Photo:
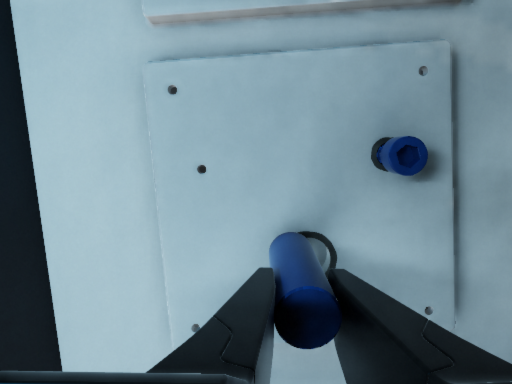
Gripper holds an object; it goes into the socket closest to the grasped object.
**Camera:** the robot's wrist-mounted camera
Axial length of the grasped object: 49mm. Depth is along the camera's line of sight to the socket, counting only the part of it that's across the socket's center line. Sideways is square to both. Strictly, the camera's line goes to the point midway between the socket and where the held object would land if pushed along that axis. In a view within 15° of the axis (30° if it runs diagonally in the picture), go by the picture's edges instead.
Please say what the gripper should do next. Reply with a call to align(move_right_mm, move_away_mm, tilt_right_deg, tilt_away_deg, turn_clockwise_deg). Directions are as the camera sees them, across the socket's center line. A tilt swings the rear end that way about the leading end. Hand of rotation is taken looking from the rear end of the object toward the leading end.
align(4.9, 6.6, 2, -2, 0)
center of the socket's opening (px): [308, 259]
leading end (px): [290, 252]
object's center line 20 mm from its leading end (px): [296, 272]
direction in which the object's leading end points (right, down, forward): [0.01, -0.15, 0.99]
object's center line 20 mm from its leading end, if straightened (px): [297, 270]
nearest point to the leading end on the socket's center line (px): [310, 263]
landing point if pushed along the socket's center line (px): [289, 249]
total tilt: 3°
